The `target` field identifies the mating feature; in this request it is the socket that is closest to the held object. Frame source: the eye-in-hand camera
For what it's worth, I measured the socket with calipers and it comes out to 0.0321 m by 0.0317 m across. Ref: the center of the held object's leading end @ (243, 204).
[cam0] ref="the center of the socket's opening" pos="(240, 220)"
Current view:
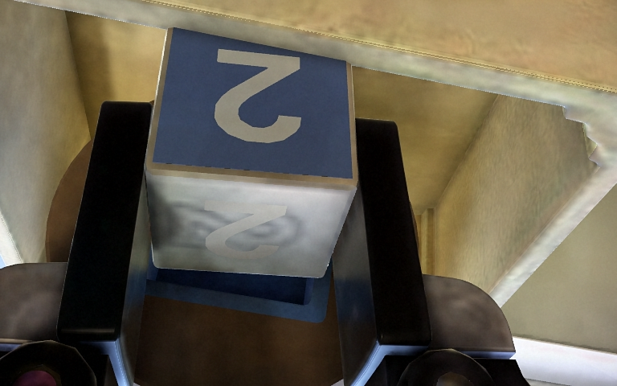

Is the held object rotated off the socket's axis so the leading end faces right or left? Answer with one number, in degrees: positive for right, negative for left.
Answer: -1
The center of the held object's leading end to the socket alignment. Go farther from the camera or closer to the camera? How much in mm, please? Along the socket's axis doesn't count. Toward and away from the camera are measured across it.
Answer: 2.4 mm farther
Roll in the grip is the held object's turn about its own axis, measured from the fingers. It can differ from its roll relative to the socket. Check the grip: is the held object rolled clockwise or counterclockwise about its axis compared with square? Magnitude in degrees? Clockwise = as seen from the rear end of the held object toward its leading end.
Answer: 2° clockwise
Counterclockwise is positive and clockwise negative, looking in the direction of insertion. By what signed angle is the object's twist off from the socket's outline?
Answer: +7°
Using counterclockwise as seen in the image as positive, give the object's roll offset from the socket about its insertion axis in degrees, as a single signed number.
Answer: 7
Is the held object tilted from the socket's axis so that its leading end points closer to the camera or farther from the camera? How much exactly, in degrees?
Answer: 1° farther
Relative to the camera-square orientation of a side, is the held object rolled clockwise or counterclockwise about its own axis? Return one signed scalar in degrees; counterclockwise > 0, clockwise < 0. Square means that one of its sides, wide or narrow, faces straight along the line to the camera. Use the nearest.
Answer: 4
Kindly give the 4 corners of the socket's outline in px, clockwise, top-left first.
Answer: (178, 145), (327, 171), (310, 306), (138, 278)
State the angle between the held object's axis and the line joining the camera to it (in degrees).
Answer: 33
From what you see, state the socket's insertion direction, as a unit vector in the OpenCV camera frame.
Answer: [-0.14, 0.56, 0.82]
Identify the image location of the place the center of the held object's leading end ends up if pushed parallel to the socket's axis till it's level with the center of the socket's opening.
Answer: (240, 231)
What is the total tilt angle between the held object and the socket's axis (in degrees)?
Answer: 1
